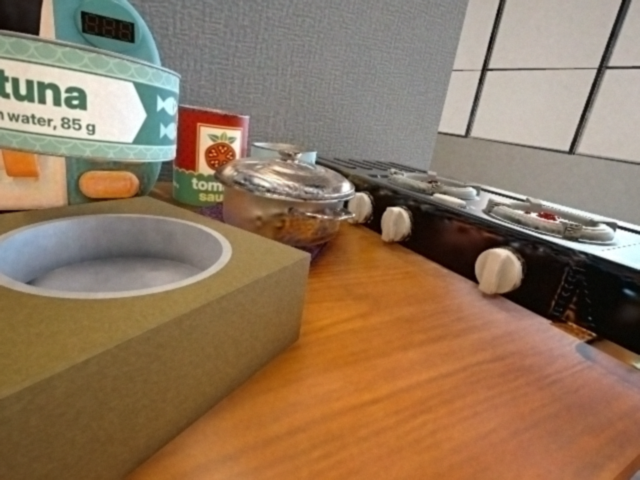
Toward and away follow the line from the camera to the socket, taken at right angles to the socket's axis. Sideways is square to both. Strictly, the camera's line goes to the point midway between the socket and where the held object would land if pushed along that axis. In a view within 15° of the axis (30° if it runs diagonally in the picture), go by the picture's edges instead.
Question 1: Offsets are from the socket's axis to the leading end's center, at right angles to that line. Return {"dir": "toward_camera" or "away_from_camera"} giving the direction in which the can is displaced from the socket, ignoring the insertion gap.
{"dir": "away_from_camera"}
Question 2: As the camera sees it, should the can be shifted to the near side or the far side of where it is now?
the near side
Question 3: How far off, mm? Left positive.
10.4 mm
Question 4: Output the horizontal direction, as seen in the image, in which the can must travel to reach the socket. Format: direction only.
right
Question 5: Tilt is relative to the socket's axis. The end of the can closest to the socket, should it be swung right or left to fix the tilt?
It should be swung right.
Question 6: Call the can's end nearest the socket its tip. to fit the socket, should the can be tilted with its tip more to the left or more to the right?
right
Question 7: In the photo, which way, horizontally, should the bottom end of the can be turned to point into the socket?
Right
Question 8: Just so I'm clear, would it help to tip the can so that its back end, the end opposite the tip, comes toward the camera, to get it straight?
Yes
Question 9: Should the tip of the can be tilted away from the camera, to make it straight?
Yes
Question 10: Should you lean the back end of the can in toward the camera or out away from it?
toward
